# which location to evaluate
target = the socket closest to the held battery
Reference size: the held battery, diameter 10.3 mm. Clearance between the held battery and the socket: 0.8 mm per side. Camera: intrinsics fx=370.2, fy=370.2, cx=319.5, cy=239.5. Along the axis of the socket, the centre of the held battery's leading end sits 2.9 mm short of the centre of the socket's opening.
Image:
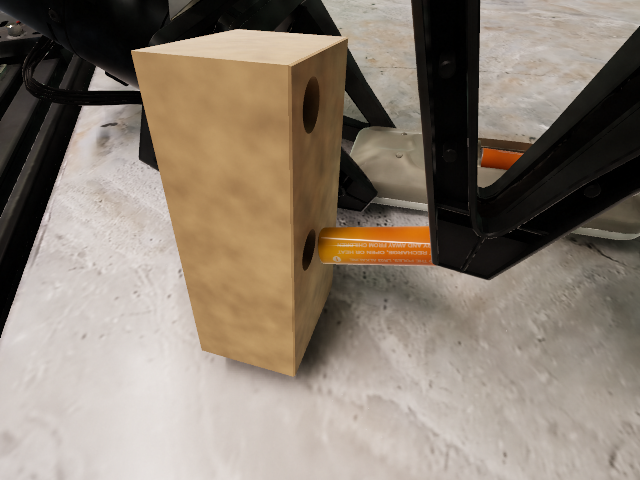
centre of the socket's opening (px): (309,249)
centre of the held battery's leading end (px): (322,245)
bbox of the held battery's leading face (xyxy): [315, 227, 327, 263]
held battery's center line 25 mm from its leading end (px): (412,246)
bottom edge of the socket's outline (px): (304,270)
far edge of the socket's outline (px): (314,250)
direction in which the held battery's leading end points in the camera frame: [-0.94, 0.00, 0.34]
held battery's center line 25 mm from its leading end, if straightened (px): (411,263)
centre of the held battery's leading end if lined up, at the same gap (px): (319,251)
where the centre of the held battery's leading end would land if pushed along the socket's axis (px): (312,243)
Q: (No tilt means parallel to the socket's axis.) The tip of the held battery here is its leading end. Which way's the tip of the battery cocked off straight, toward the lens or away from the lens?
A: Away
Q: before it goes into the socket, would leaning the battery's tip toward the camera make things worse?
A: no
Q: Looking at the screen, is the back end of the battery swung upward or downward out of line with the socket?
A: upward
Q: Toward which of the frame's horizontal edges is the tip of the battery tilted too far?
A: Toward the bottom edge
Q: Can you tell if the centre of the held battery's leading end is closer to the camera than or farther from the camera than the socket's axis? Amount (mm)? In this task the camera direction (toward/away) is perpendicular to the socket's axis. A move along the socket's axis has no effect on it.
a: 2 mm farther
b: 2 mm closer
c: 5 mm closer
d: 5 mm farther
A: a
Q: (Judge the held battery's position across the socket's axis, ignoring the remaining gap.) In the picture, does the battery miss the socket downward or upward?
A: It misses upward in the picture.
